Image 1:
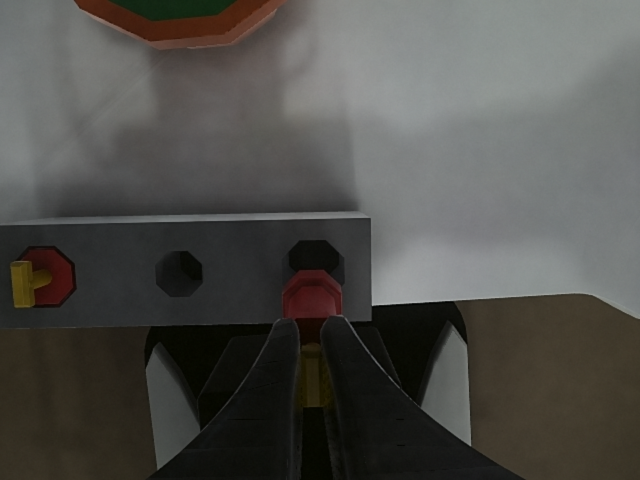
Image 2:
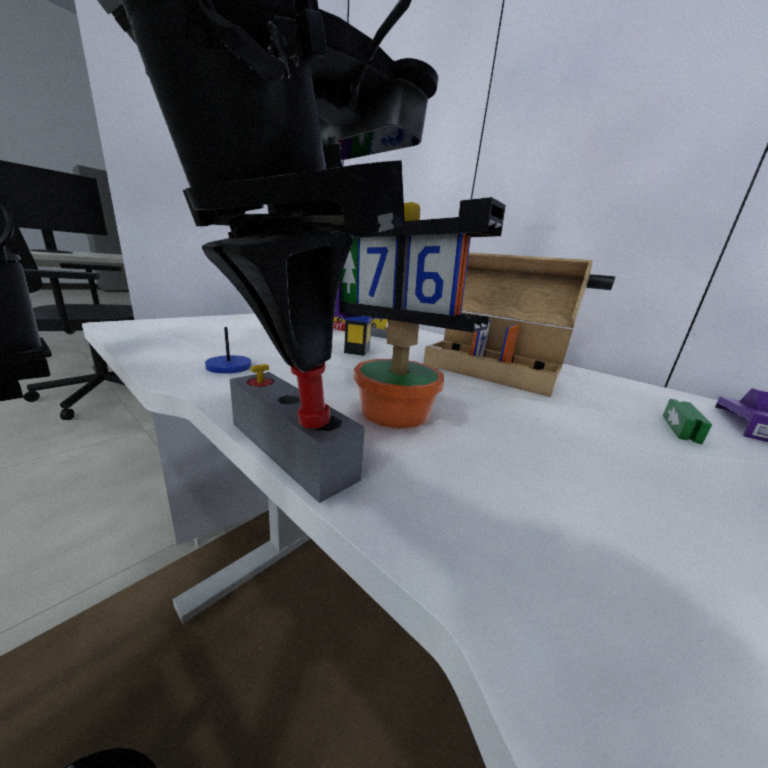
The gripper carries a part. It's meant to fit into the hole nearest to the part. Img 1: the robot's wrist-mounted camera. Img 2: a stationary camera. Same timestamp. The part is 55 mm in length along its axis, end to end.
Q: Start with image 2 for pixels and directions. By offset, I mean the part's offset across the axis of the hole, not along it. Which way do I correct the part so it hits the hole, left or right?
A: right
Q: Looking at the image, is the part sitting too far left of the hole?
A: Yes
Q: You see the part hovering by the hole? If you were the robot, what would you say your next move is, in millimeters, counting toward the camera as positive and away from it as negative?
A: -4.1 mm
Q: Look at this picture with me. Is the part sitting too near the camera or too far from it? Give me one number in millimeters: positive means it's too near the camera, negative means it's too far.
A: +4.1 mm
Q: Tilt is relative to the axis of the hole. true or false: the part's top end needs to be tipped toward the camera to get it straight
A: false
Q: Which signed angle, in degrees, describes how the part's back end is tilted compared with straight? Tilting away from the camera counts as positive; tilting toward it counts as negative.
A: -5°
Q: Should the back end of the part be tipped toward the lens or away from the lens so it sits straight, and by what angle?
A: Away from the lens, 5°
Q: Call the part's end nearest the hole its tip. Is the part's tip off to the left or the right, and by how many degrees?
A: The right, 6°
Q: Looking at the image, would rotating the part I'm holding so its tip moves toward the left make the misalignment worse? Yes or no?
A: No
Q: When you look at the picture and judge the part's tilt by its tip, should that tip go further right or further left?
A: The tip should go further left.
